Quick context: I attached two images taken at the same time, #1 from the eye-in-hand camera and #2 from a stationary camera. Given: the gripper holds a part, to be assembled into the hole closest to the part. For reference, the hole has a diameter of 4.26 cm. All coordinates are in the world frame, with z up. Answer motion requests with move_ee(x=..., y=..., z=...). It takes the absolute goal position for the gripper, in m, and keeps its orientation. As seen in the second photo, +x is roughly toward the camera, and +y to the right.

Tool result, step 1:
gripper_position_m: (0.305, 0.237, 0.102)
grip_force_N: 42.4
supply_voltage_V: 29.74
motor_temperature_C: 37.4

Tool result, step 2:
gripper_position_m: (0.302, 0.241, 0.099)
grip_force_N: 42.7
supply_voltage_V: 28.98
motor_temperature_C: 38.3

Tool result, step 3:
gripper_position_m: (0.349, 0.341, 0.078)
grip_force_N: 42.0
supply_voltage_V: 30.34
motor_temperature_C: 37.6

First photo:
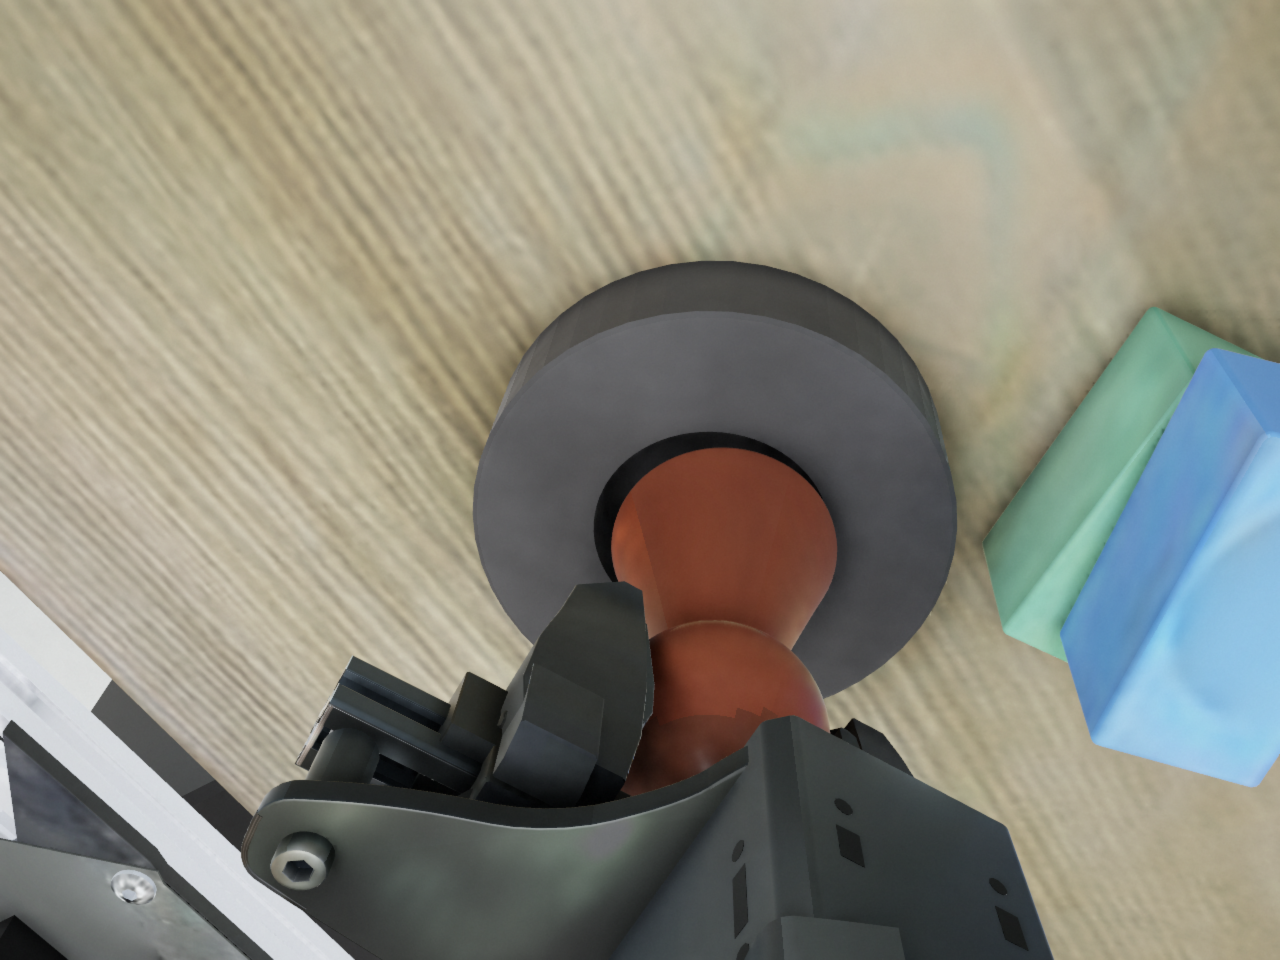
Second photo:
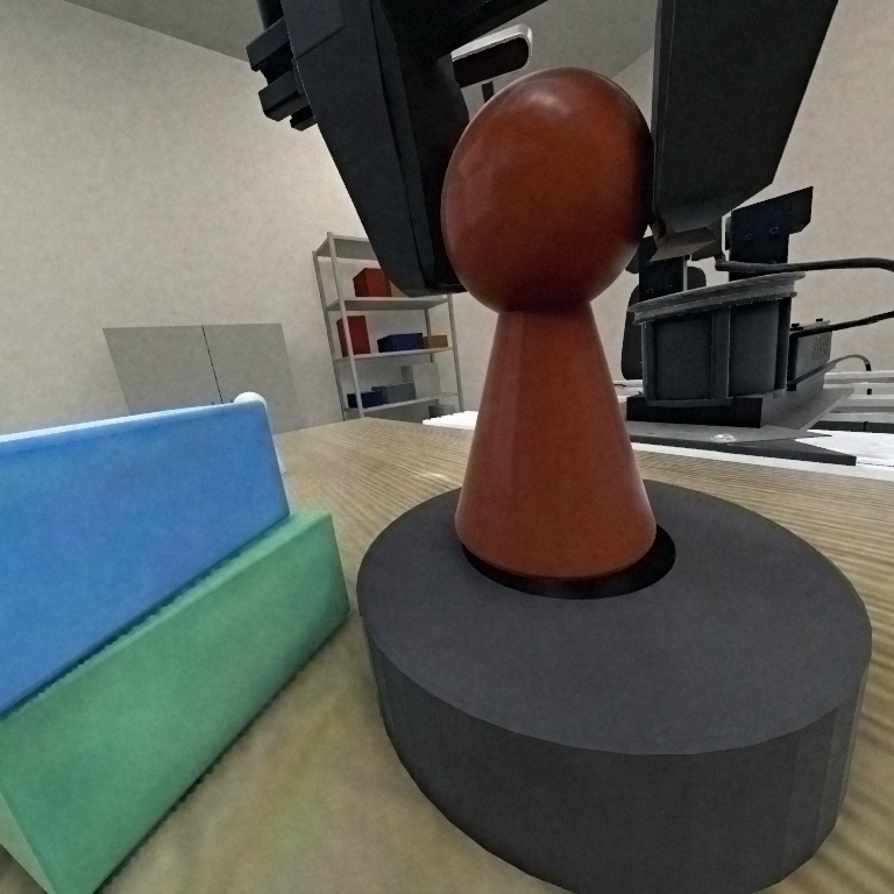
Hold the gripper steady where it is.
move_ee(x=0.349, y=0.341, z=0.078)
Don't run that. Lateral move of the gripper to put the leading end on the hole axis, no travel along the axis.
move_ee(x=0.348, y=0.343, z=0.078)
